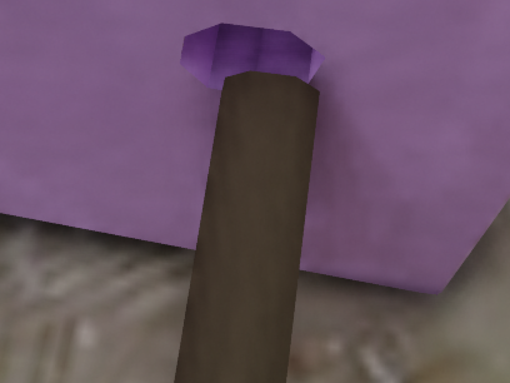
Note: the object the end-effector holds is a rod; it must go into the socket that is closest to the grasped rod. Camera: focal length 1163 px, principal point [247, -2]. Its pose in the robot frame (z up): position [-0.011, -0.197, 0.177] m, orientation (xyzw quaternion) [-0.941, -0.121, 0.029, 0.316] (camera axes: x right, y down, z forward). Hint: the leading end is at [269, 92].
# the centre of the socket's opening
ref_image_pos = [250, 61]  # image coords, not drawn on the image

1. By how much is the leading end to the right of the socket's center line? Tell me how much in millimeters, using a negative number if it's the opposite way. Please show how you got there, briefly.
Leading end at [269, 92], socket at [250, 61]
Gap along the axis ≈ 2.7 mm
Pushed straight in, it lands at [272, 73]
Its miss has a component of 23.3 px to the right
Scale that way ≈ 8.2 px/mm
Offset = 23.3 / 8.2 = 2.8 mm
=> 2.8
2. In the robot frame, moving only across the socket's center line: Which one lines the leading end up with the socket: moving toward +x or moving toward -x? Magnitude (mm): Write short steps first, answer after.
Move to the right ≈ -2.8 mm, along [0.99, 0.11, -0.05]
Move further from the camera ≈ -1.9 mm, along [-0.05, -0.01, -1.00]
x: -2.8 × 0.99 + -1.9 × -0.05 = -2.7 mm
=> 2.7 mm -x
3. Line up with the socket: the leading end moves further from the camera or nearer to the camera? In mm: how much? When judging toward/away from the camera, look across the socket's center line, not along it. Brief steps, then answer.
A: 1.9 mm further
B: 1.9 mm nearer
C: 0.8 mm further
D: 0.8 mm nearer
Leading end at [269, 92], socket at [250, 61]
Gap along the axis ≈ 2.7 mm
Pushed straight in, it lands at [272, 73]
Its miss has a component of 8.4 px further from the camera
Scale that way ≈ 4.54 px/mm
Offset = 8.4 / 4.54 = 1.9 mm
=> B
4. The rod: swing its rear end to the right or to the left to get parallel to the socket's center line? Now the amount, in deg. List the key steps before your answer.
Leading end at [269, 92]
30 mm back along its center line: [235, 336]
If it were straight, that would be at [234, 330]
The difference has a component of 2.1 px to the right
At about 9.41 px/mm, that's 2.1 / 9.41 = 0.2 mm
Its rear end leans asin(0.2 / 30) = 0° that way
=> 0°
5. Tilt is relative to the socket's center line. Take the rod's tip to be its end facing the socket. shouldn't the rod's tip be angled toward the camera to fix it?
no
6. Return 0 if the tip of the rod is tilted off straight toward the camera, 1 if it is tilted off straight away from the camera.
0
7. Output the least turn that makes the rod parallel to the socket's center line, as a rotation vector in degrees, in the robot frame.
[-4, 0, 0]
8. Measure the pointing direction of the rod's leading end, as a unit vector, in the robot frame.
[-0.12, 0.99, 0.06]
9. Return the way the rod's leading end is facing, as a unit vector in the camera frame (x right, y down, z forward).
[0.13, -0.83, 0.55]
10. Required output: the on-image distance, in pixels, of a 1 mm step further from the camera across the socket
4.6
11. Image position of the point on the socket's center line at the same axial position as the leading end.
[247, 80]
